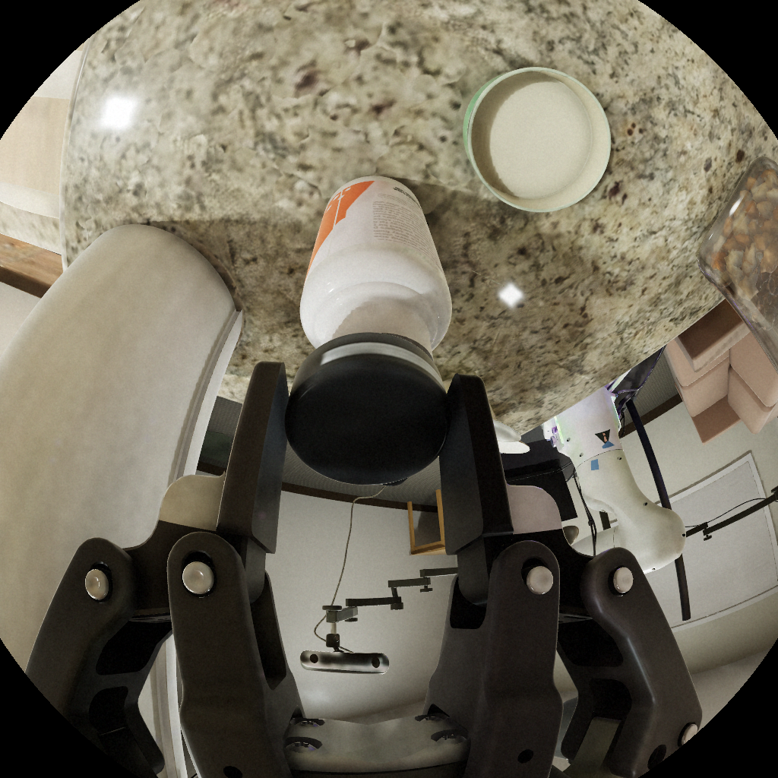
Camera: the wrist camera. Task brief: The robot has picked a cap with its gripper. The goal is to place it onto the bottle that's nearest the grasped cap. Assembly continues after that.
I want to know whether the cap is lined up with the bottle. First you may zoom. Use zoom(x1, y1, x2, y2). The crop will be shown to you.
zoom(250, 270, 470, 490)
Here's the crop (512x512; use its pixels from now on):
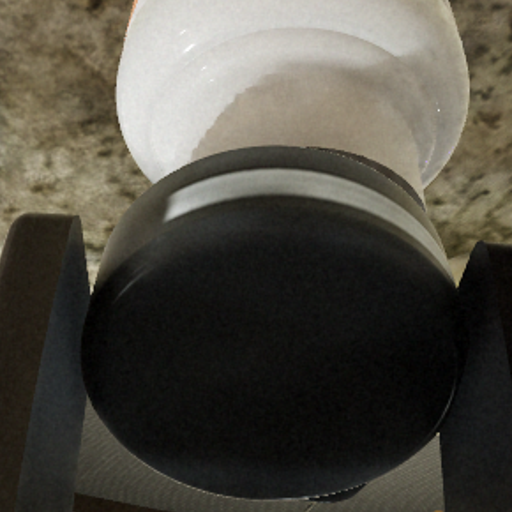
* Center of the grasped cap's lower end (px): (274, 302)
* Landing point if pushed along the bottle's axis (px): (273, 244)
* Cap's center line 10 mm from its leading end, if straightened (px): (275, 379)
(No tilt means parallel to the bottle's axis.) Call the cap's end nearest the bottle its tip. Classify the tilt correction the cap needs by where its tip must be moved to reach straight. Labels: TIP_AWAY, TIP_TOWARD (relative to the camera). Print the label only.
TIP_TOWARD
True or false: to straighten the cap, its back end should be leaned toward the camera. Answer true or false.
false
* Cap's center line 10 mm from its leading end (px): (275, 361)
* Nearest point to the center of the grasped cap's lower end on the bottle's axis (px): (300, 298)
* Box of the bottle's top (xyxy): [167, 146, 427, 312]
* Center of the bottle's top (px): (298, 241)
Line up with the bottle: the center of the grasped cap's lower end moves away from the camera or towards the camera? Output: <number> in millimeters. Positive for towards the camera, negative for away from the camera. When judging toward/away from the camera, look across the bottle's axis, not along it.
1
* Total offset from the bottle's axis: 3 mm
